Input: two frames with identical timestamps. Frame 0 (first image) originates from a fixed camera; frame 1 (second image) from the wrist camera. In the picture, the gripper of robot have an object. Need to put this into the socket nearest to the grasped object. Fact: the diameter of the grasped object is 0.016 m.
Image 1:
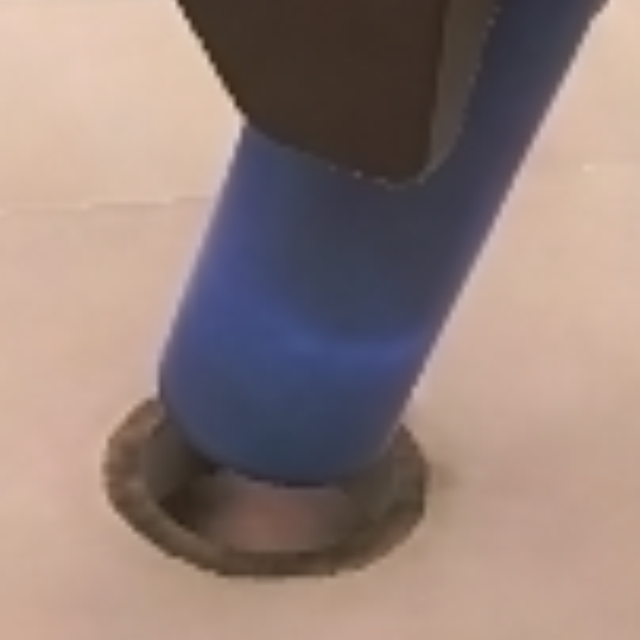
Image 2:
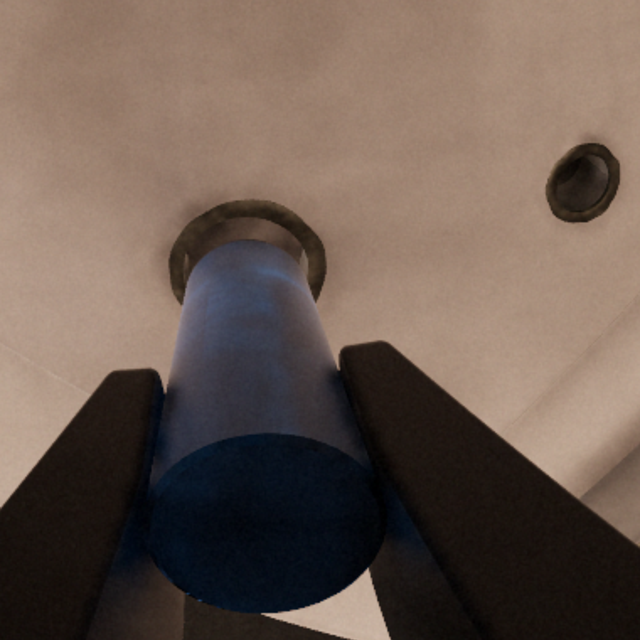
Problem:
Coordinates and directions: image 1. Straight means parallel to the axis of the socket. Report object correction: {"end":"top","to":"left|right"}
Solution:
{"end":"top","to":"left"}
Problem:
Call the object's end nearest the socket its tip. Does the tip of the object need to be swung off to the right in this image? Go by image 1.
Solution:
Yes.
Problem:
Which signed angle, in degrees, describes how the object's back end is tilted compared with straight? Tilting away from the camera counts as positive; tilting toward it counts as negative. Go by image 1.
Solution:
-8°
